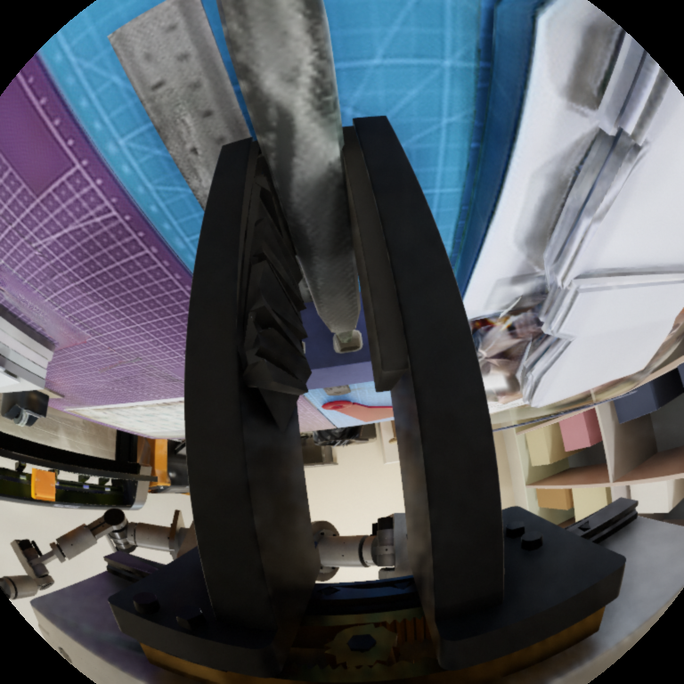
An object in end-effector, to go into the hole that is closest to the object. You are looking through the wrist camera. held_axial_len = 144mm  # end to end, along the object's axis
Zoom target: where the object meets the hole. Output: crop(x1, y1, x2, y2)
crop(290, 280, 410, 400)
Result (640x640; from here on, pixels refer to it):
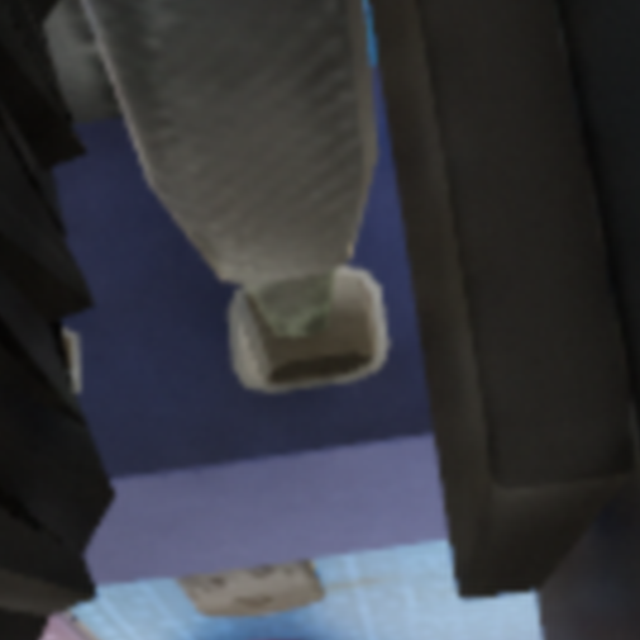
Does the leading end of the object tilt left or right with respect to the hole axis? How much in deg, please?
left, 1°
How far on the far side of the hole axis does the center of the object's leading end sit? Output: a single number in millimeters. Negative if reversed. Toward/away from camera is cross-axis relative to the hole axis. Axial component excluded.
-8
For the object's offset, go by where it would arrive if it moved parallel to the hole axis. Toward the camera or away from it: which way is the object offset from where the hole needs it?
Toward
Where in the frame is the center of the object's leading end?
[301, 331]
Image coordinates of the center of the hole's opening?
[307, 328]
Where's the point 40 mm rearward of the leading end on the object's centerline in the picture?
[234, 34]
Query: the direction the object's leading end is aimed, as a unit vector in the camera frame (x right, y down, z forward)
[0.11, 0.41, 0.91]
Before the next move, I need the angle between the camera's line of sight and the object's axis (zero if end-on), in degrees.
25°
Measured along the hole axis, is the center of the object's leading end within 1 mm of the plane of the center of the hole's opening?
no
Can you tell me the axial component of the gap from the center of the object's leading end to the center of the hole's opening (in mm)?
17 mm
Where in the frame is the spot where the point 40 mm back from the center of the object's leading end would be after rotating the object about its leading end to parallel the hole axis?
[214, 27]
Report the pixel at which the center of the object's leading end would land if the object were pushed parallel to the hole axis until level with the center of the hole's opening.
[324, 411]
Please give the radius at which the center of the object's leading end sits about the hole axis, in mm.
8 mm
